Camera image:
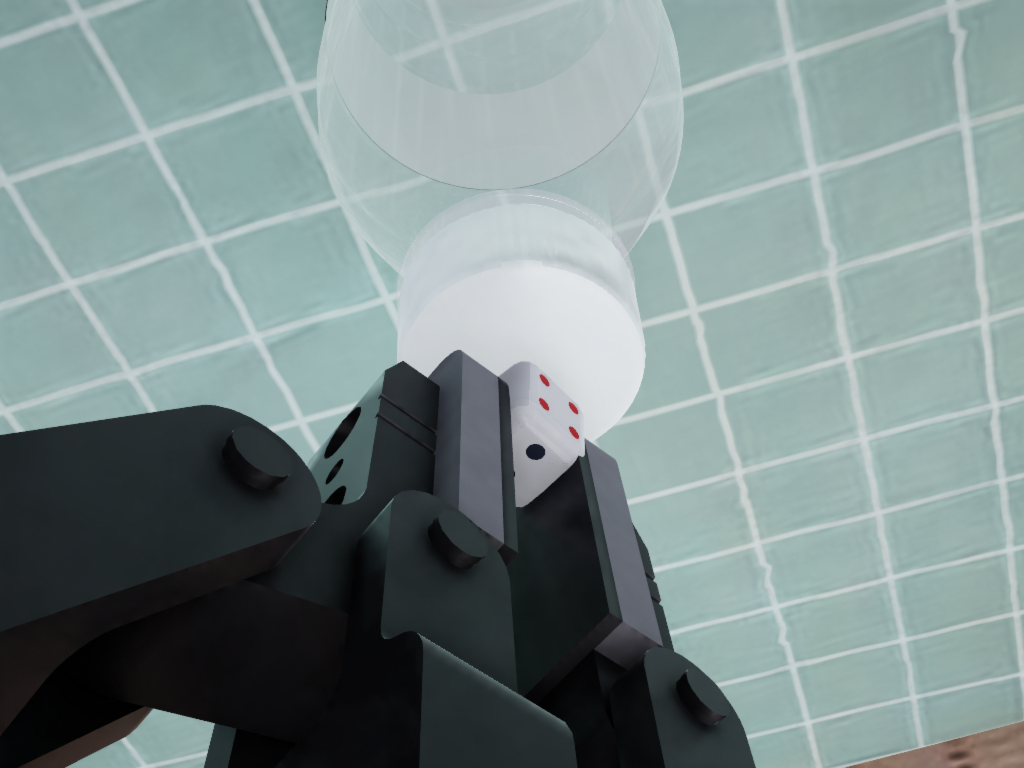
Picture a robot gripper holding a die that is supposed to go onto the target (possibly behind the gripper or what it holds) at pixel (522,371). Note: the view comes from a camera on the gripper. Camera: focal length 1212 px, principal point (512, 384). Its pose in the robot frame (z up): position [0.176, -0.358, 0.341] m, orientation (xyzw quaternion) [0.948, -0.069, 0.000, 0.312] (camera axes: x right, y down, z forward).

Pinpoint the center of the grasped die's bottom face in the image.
(522, 406)
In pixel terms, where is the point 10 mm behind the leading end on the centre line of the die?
(520, 455)
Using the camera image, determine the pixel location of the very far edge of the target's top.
(530, 466)
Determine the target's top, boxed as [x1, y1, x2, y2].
[398, 264, 646, 466]
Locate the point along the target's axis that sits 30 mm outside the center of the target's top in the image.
(537, 546)
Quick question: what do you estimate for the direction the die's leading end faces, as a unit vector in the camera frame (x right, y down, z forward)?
[0.03, -0.53, 0.85]
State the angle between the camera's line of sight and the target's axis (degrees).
36
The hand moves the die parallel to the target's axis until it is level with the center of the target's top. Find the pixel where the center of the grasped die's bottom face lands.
(521, 387)
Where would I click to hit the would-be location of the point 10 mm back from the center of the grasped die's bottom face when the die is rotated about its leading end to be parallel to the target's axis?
(527, 461)
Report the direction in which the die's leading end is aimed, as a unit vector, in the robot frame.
[0.06, -0.09, -0.99]
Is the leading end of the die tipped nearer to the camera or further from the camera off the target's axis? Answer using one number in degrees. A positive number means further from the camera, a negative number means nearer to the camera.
+5
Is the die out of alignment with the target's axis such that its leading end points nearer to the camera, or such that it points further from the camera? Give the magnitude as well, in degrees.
5 degrees further
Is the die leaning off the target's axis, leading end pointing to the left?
no
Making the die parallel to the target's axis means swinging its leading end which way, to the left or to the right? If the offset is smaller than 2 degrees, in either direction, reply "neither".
left
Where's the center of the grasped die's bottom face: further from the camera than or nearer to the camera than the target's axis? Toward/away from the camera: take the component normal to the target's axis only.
further
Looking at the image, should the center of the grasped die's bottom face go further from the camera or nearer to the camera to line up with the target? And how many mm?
2.3 mm nearer
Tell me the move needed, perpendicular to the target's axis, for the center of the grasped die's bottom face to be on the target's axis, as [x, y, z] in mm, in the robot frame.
[0.4, 2.3, 0.0]
